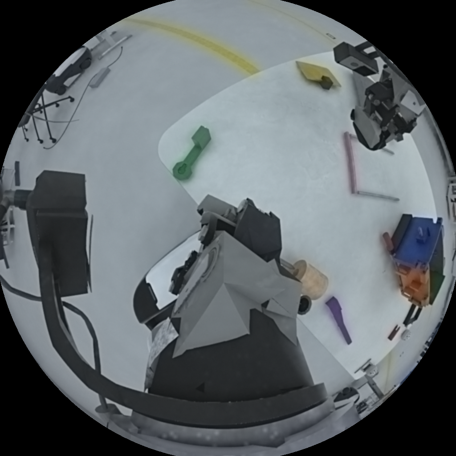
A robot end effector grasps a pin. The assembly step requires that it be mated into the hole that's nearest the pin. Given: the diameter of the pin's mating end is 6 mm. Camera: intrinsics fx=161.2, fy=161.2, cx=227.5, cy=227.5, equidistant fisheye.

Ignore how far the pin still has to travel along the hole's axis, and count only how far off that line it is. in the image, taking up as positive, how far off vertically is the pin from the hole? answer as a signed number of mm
+2.9 mm
